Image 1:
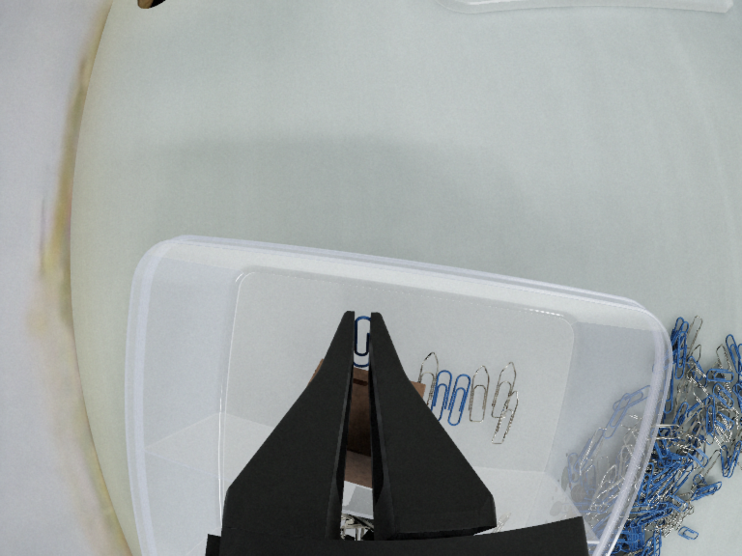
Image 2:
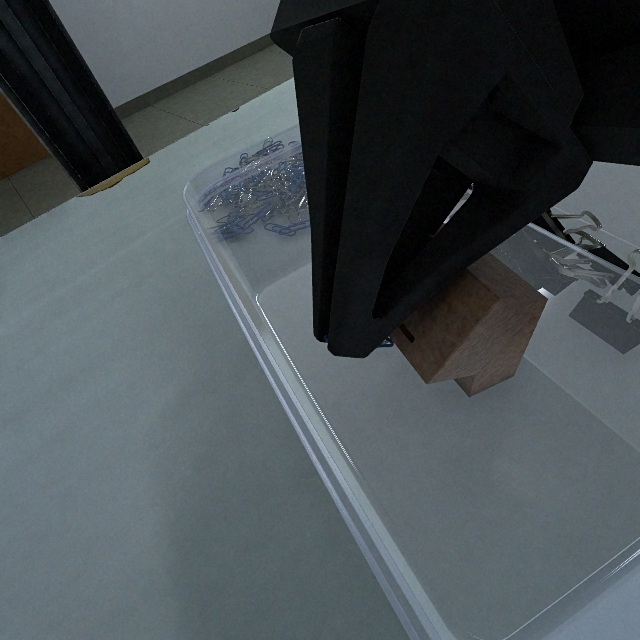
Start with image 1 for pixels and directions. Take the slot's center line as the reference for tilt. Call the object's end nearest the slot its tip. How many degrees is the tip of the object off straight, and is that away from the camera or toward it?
3.8°, away from the camera
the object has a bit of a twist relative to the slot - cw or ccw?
ccw
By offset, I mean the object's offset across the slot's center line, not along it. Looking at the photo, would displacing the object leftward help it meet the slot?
Yes
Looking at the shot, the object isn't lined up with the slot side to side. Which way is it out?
Right
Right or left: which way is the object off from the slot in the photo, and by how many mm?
Right, 2 mm
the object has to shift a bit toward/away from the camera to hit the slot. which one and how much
toward, 4 mm
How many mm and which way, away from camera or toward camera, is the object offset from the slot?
4 mm away from the camera.
